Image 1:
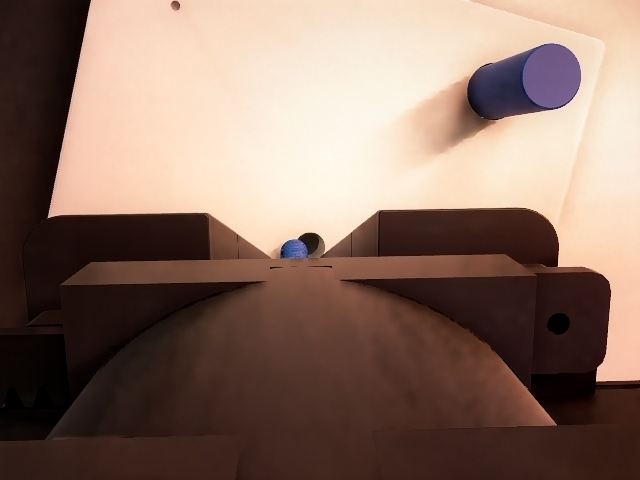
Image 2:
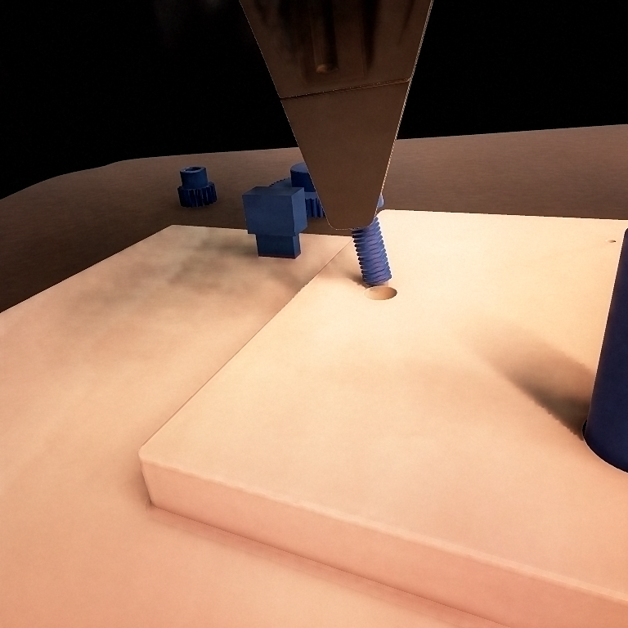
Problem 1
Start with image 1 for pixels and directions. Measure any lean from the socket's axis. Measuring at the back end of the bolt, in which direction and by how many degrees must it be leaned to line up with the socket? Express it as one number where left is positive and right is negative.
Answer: -3.5°

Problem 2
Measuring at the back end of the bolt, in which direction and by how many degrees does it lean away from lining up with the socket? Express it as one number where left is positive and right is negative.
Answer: +3.5°

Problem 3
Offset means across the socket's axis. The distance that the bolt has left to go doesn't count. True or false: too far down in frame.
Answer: True

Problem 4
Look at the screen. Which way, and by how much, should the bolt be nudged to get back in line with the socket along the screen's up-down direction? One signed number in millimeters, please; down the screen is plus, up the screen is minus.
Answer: -1 mm

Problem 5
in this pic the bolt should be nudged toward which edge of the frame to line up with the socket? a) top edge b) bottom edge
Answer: a

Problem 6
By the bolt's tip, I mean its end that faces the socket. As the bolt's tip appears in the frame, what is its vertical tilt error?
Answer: Tip tilted up

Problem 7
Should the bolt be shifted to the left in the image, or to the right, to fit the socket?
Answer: It should be shifted to the right.

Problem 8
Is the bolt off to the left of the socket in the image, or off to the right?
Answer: It's off to the left.

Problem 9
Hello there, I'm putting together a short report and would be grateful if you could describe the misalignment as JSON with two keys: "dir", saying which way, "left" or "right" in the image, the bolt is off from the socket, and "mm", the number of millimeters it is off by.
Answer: {"dir": "left", "mm": 5}
